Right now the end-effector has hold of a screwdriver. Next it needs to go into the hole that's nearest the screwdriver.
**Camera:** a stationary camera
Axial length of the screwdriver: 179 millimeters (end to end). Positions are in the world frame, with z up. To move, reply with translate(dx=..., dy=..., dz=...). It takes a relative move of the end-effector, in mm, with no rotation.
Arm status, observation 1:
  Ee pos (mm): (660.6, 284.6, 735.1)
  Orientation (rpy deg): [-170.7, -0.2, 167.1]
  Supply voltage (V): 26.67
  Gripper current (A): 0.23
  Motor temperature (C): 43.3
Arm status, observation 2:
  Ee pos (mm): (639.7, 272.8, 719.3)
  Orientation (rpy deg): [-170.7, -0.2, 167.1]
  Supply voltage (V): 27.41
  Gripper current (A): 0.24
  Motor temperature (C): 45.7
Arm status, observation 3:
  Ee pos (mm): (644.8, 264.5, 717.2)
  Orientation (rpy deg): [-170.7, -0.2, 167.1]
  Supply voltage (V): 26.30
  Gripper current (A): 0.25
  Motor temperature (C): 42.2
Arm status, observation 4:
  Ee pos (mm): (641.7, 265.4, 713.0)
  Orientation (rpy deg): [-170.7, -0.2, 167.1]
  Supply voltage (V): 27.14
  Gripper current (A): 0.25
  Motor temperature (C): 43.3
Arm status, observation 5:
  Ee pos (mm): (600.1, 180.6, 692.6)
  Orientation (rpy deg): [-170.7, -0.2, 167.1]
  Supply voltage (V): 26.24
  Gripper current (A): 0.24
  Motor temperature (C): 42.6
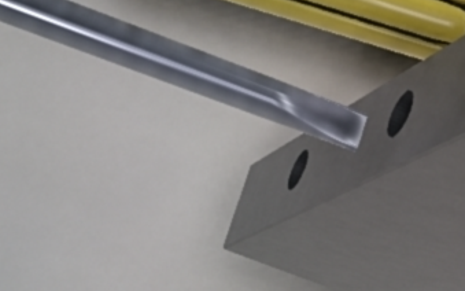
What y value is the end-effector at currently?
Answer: 180.6 mm
